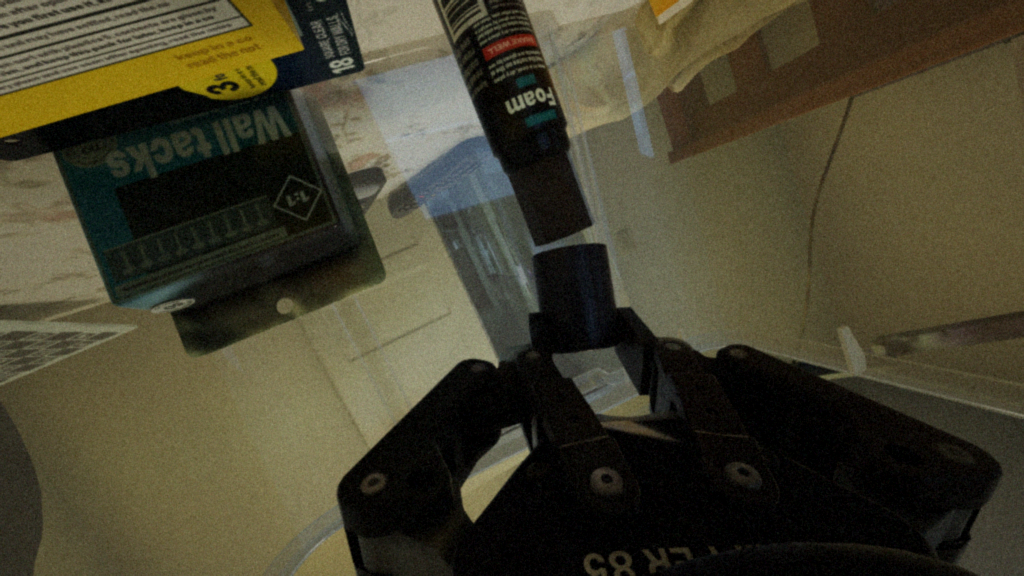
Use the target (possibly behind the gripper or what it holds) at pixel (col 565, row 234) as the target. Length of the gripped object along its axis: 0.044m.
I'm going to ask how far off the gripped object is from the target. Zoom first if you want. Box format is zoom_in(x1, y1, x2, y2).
zoom_in(460, 180, 650, 370)
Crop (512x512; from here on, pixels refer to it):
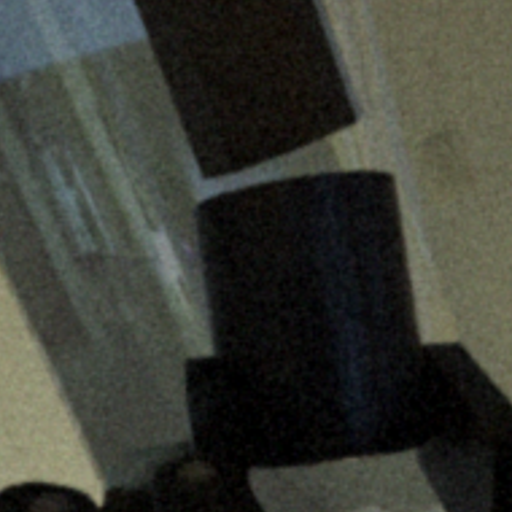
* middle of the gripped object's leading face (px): (291, 195)
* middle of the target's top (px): (283, 147)
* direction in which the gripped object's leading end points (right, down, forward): [-0.14, -0.99, 0.08]
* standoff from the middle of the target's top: 8.0 mm
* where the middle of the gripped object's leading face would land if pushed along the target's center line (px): (274, 151)
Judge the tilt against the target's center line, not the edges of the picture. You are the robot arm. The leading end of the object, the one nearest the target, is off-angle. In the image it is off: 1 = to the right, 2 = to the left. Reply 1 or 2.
1
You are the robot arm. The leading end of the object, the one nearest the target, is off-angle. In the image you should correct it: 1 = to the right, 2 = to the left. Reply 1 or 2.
2
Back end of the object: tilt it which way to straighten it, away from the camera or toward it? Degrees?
Away from the camera, 16°
